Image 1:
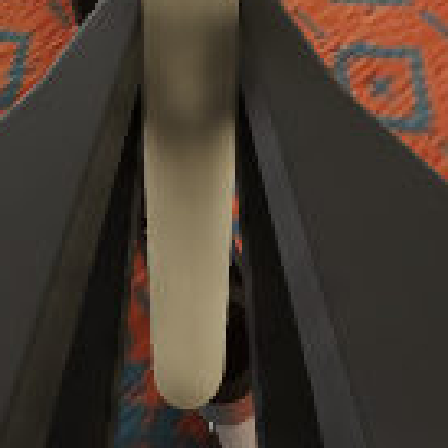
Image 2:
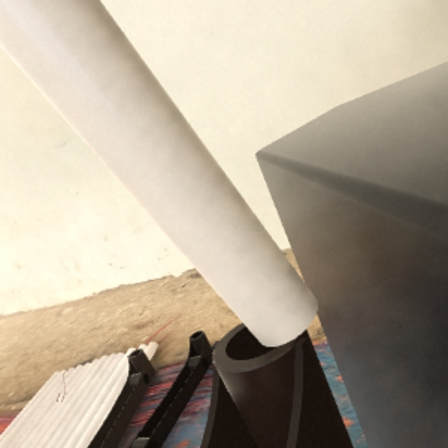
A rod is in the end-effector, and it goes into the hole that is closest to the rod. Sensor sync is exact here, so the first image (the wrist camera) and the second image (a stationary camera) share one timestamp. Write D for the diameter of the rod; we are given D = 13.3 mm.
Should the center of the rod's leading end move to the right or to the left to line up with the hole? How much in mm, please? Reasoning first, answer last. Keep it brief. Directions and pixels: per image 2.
Lower end at (287, 319), hole at (257, 338)
Gap along the axis ≈ 2.9 mm
Pushed straight in, it lands at (292, 331)
Its miss has a component of 34.8 px to the right
Scale that way ≈ 5.16 px/mm
Offset = 34.8 / 5.16 = 6.7 mm
Final answer: left, 6.7 mm

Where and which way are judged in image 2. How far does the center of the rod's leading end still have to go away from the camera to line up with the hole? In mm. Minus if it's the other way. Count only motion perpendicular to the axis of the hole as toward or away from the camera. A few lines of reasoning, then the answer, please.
Lower end at (287, 319), hole at (257, 338)
Gap along the axis ≈ 2.9 mm
Pushed straight in, it lands at (292, 331)
Its miss has a component of 8.6 px nearer to the camera
Scale that way ≈ 2.57 px/mm
Offset = 8.6 / 2.57 = 3.3 mm
Final answer: 3.3

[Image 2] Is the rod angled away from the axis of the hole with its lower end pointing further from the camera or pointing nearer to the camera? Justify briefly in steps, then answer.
If it were straight, the rod would be seen about 61° from end-on
It's seen about 59° from end-on
Its rear end leans 61 - 59 = 2° nearer to the camera, so its lower end points further from the camera
Final answer: further
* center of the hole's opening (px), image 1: (220, 339)
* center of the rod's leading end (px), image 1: (188, 365)
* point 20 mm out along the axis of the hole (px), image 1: (215, 315)
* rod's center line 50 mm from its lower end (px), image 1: (189, 217)
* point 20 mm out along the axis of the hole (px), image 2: (215, 249)
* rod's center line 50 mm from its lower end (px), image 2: (86, 67)
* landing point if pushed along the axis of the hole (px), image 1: (189, 368)

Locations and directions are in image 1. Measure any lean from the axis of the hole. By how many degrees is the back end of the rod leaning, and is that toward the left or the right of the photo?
4°, toward the right.

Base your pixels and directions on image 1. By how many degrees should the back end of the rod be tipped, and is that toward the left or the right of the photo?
4°, toward the left.
